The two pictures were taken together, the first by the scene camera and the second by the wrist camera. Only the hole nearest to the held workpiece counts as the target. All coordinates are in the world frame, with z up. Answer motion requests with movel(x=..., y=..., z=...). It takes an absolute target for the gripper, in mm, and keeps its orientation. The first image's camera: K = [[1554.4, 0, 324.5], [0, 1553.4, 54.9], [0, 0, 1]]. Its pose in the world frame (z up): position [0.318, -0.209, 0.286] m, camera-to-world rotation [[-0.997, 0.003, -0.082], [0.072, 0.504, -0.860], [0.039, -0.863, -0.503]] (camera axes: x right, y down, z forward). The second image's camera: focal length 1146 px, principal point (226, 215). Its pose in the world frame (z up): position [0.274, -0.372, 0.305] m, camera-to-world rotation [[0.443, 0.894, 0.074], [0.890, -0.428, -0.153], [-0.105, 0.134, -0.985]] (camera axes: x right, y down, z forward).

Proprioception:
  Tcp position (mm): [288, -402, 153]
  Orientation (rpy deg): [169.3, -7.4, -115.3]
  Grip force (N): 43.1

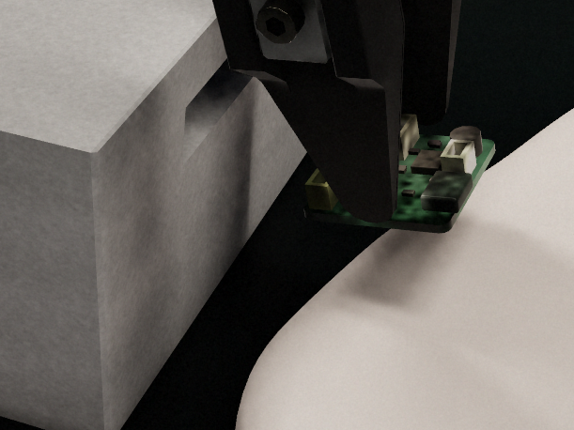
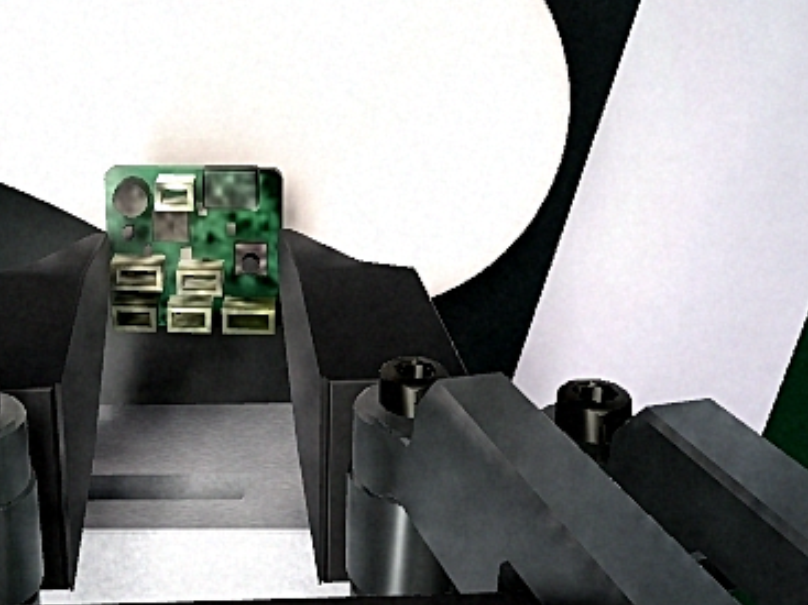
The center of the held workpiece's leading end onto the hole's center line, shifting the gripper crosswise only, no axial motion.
movel(x=285, y=-408, z=156)
